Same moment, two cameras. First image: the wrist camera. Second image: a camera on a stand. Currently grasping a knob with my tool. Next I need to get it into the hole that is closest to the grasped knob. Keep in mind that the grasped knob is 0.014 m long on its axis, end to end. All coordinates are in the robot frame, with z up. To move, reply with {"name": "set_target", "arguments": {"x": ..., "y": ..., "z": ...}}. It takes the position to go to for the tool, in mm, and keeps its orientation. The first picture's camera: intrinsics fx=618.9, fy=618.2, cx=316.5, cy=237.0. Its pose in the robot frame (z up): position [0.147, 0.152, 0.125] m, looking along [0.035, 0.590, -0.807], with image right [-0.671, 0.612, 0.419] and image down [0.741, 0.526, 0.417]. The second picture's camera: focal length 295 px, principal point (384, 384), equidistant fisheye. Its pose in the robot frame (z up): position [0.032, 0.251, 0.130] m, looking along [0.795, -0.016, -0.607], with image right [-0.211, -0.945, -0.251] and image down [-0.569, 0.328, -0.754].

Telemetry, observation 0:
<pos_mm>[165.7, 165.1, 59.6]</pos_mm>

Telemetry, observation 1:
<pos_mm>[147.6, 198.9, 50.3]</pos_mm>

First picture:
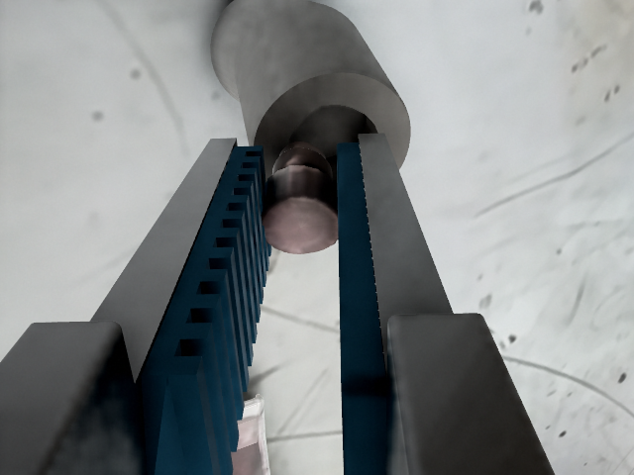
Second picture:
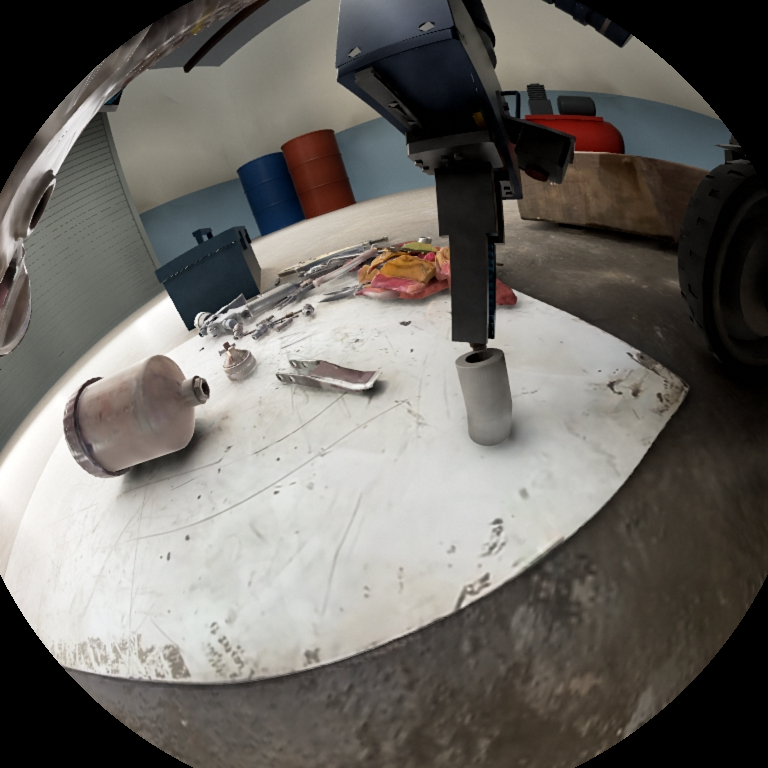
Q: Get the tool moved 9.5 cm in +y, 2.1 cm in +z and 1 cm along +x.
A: {"name": "set_target", "arguments": {"x": 157.6, "y": 293.9, "z": 71.3}}

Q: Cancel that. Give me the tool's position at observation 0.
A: [165.7, 165.1, 59.6]
